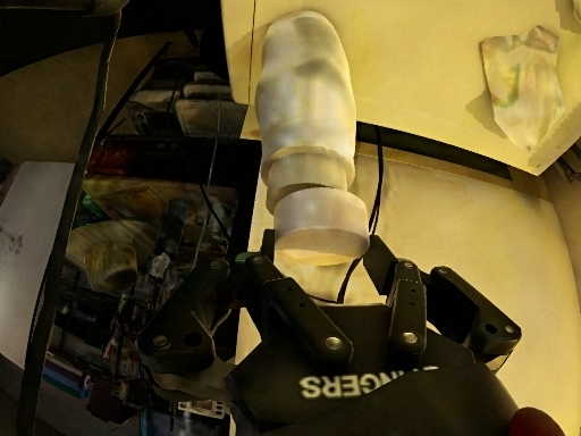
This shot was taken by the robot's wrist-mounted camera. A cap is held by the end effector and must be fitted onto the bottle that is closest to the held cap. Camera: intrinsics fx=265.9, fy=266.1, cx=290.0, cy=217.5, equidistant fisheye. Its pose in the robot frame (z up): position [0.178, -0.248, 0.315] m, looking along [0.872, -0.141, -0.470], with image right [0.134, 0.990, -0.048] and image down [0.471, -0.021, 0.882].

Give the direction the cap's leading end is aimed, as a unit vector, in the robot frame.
[0.02, -0.02, -1.00]
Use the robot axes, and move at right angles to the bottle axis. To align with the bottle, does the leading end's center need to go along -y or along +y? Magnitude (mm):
-y, 8.7 mm
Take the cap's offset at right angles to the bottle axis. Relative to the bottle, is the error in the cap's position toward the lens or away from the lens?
Away from the lens
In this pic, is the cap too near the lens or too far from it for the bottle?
Too far
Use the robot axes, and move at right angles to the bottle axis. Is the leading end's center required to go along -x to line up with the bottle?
Yes
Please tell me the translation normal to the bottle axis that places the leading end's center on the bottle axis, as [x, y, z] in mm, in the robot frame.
[-2.8, -8.7, 0.0]
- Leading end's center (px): x=320, y=213
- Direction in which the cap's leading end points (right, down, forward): [0.03, -0.87, 0.49]
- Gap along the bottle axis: 3.3 mm
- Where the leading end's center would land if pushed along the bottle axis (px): x=320, y=208
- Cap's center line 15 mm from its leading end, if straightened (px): x=320, y=233
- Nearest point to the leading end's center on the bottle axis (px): x=307, y=211
